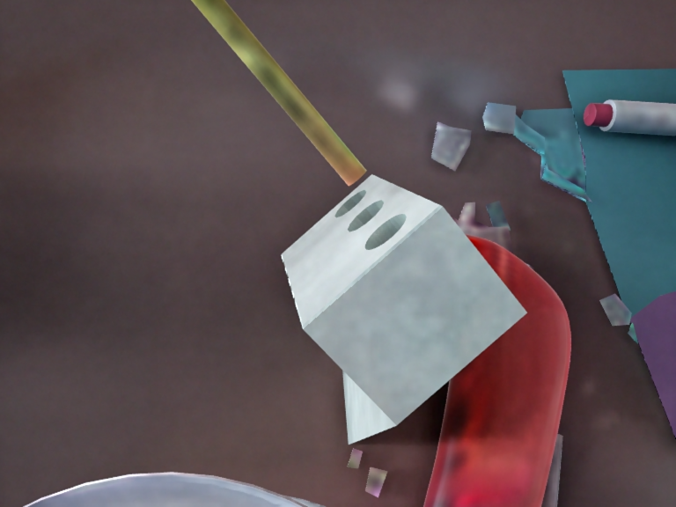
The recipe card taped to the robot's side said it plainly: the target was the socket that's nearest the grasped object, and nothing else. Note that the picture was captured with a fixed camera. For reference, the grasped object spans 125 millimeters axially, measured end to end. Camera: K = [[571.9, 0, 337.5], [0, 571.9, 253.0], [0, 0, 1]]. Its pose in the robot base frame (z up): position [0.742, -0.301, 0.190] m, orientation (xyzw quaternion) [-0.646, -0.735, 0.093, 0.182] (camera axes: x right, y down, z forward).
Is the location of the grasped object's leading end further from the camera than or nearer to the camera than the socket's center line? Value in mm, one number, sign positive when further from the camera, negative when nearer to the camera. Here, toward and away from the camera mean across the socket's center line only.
1.0

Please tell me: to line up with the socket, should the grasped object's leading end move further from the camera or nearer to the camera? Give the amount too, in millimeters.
1.0 mm nearer

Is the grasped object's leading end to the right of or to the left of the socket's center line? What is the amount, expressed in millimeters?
4.5 mm right

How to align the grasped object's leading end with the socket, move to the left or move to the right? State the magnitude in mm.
4.5 mm left

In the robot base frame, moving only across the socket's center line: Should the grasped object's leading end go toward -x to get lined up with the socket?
No

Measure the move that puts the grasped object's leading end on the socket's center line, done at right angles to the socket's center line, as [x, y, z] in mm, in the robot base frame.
[3.5, -2.9, -1.2]

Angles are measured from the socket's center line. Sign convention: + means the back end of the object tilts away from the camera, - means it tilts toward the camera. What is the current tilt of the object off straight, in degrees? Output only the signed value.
+3.8

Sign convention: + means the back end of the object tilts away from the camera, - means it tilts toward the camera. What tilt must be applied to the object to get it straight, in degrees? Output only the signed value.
-3.8

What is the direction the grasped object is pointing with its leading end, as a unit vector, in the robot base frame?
[0.52, 0.76, -0.38]

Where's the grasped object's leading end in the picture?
[357, 178]

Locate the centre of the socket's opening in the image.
[365, 215]

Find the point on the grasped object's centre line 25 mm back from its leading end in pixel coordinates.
[291, 98]

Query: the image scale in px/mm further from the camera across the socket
1.1

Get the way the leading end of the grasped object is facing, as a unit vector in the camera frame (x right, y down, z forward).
[0.64, 0.73, 0.22]

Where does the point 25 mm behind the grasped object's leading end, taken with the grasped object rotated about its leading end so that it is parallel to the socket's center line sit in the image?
[291, 98]

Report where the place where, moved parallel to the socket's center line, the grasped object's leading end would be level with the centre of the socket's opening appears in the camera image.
[378, 203]
